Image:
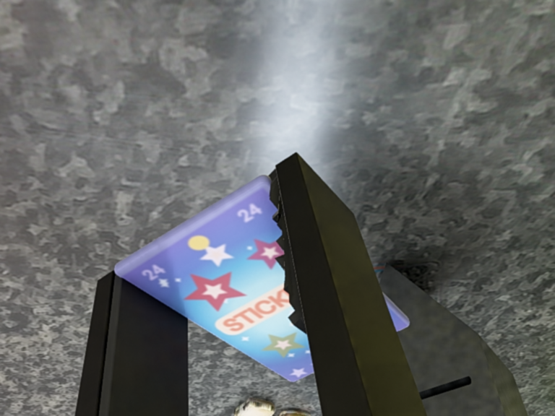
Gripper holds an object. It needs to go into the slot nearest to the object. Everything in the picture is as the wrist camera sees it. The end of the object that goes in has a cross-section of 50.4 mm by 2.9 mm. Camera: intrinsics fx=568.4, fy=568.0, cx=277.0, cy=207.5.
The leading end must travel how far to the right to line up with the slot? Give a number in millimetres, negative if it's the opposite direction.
-7.4
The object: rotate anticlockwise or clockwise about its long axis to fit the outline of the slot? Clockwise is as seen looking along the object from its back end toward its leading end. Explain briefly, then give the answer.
Across its leading end, its midline runs from [294, 379] to [408, 324]
Matched to the slot, that would run from [293, 374] to [410, 329]
So it's rolled about 5° anticlockwise
Answer: Clockwise
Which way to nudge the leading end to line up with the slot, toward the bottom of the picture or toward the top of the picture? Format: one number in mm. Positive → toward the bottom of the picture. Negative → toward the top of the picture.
-13.9
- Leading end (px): [349, 353]
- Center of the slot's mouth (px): [417, 396]
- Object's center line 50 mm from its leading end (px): [264, 287]
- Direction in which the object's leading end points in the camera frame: [0.58, 0.54, 0.61]
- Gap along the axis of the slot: 79.4 mm
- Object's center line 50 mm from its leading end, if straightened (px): [266, 287]
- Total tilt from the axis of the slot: 1°
